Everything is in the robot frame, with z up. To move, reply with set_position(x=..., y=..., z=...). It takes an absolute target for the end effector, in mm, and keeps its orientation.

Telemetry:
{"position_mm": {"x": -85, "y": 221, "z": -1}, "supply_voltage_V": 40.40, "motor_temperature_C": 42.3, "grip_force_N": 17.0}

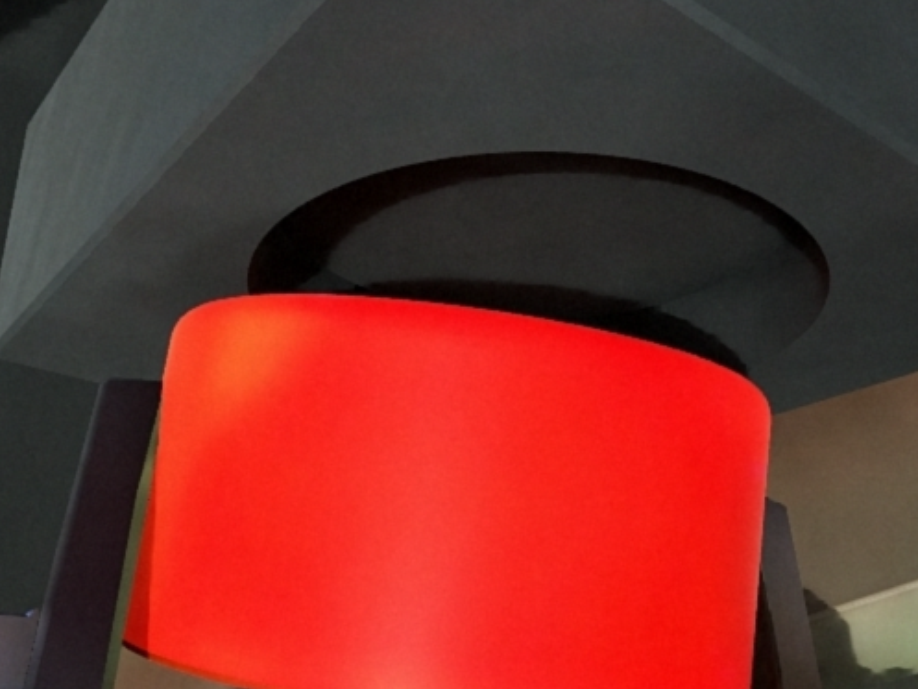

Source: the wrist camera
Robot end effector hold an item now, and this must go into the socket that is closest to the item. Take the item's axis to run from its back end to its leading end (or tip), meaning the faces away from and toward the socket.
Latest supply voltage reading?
40.40 V

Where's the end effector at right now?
{"x": -85, "y": 221, "z": -1}
